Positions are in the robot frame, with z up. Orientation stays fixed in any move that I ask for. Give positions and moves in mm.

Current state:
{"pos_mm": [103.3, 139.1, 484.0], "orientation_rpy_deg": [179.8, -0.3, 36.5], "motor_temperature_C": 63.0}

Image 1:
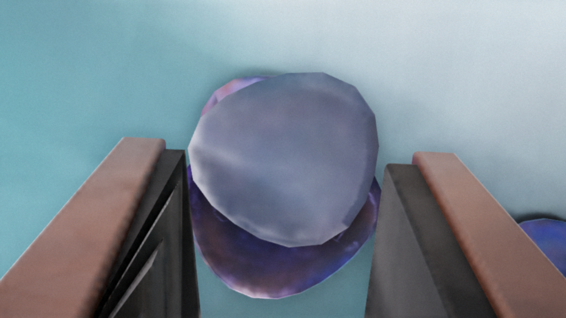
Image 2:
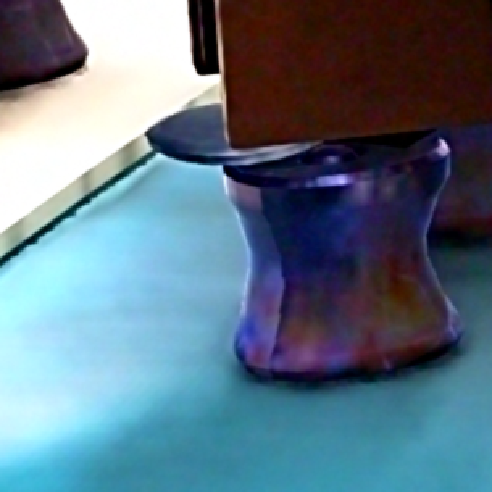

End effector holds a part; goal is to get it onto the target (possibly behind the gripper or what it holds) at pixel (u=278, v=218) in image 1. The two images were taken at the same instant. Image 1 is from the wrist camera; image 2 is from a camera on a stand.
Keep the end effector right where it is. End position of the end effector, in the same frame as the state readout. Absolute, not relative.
[103.3, 139.1, 484.0]
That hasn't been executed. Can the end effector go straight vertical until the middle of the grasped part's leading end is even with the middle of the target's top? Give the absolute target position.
[103.3, 139.1, 482.1]
